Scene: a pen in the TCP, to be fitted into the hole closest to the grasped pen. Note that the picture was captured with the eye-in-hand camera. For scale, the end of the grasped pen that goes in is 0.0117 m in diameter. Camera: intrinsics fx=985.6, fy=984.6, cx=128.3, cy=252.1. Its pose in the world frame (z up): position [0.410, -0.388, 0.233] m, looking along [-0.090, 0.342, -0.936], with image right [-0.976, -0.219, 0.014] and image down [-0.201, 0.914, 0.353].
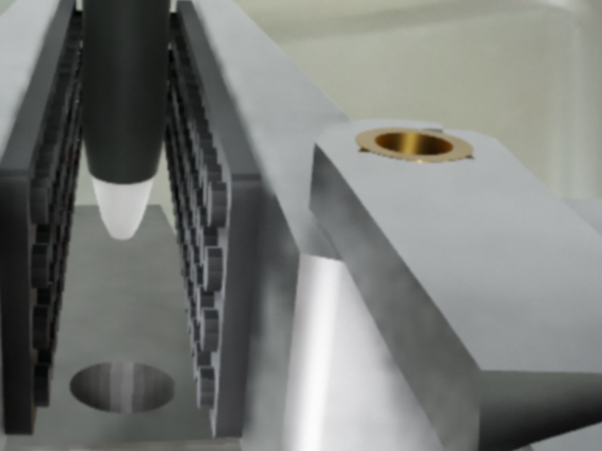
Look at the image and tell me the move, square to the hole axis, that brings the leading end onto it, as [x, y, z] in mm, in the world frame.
[-1.0, -0.2, -1.8]
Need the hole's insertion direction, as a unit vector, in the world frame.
[-0.19, 0.98, 0.00]
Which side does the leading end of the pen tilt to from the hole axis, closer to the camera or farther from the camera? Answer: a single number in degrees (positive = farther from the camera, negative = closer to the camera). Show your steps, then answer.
Leading end at (121, 234)
20 mm back along its center line: (124, 101)
If it were straight, that would be at (126, 95)
The difference has a component of 4.7 px closer to the camera
At about 1.54 px/mm, that's 4.7 / 1.54 = 3.1 mm
Its rear end leans asin(3.1 / 20) = 9° that way, so its leading end points farther from the camera
=> 9
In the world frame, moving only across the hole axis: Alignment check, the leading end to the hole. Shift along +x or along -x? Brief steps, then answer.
Move right ≈ 1.0 mm, along [-0.98, -0.19, 0.02]
Move farther from the camera ≈ 1.8 mm, along [-0.02, 0.00, -1.00]
x: 1.0 × -0.98 + 1.8 × -0.02 = -1.0 mm
=> -x
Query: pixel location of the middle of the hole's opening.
(123, 386)
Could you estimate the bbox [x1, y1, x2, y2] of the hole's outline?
[69, 361, 176, 413]
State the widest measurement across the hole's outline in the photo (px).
108
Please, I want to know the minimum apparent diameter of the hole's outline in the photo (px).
51
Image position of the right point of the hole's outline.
(176, 388)
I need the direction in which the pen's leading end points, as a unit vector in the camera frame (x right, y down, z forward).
[-0.02, 0.87, 0.49]
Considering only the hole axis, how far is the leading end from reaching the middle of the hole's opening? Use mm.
25.2 mm
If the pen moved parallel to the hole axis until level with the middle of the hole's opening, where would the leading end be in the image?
(116, 391)
